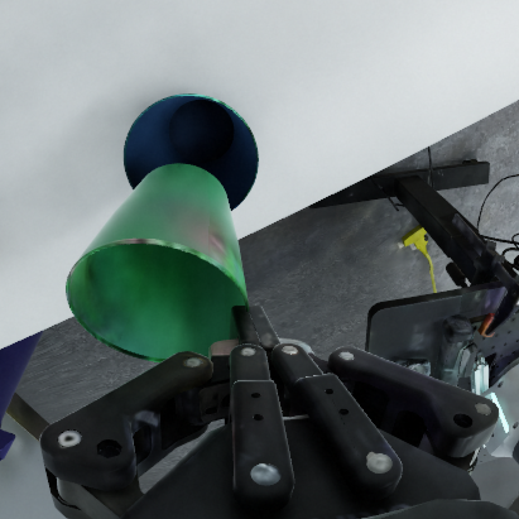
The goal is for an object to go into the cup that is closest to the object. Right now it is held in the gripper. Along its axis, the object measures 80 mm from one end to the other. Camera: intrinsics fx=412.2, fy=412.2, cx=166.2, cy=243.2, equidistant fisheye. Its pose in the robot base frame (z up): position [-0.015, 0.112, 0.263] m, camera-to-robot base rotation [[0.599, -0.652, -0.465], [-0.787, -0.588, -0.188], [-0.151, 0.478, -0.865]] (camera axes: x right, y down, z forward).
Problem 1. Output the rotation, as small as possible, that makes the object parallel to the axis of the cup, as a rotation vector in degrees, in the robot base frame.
[-7, 10, 0]
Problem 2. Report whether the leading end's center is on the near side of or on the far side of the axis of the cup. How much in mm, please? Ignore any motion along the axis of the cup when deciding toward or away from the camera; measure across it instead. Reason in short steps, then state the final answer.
Leading end at (182, 203), cup at (190, 161)
Gap along the axis ≈ 15.0 mm
Pushed straight in, it lands at (185, 193)
Its miss has a component of 31.9 px to the far side
Scale that way ≈ 1.59 px/mm
Offset = 31.9 / 1.59 = 20.1 mm
Final answer: 20.1 mm to the far side
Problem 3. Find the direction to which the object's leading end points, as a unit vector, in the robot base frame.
[0.18, 0.12, -0.98]
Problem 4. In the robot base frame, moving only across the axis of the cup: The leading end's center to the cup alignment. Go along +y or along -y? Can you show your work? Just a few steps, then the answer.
Move right ≈ -2.8 mm, along [0.38, -0.93, 0.00]
Move to the far side ≈ -20.1 mm, along [-0.93, -0.38, 0.00]
y: -2.8 × -0.93 + -20.1 × -0.38 = 10.2 mm
Final answer: +y
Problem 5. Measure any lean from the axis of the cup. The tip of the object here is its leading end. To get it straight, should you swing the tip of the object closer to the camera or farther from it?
farther
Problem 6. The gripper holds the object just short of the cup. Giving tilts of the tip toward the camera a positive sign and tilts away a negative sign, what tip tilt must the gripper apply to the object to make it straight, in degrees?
-12°
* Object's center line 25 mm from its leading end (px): (175, 231)
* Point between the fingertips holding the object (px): (244, 325)
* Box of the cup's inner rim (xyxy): [125, 95, 256, 221]
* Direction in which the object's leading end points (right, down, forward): [0.16, -0.65, 0.74]
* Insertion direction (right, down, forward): [0.15, -0.48, 0.87]
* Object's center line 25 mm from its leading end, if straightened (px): (176, 222)
